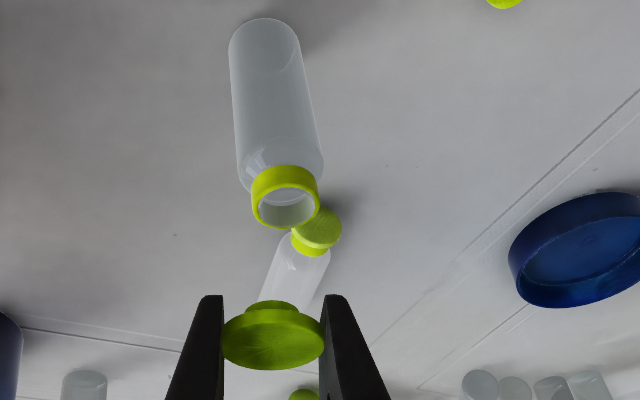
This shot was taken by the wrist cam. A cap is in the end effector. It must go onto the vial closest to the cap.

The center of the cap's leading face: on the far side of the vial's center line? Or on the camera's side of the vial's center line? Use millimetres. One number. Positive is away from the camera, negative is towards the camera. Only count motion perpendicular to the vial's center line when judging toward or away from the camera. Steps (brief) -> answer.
Leading end at (271, 313), vial at (286, 208)
Gap along the axis ≈ 28.5 mm
Pushed straight on, it lands at (258, 192)
Its miss has a component of 19.0 px towards the camera
Scale that way ≈ 3.32 px/mm
Offset = 19.0 / 3.32 = 5.7 mm
So: -5.7
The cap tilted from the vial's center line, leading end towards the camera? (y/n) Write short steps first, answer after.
If it were straight, the cap would be seen about 57° from end-on
It's seen about 61° from end-on
Its tail end leans 61 - 57 = 4° away from the camera, so its leading end points towards the camera
So: Yes
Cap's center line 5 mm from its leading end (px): (272, 340)
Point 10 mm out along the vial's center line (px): (292, 245)
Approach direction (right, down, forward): [-0.15, -0.73, 0.67]
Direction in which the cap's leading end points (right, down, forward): [-0.05, -0.78, 0.62]
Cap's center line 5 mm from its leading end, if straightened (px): (274, 339)
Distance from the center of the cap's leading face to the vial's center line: 7.8 mm
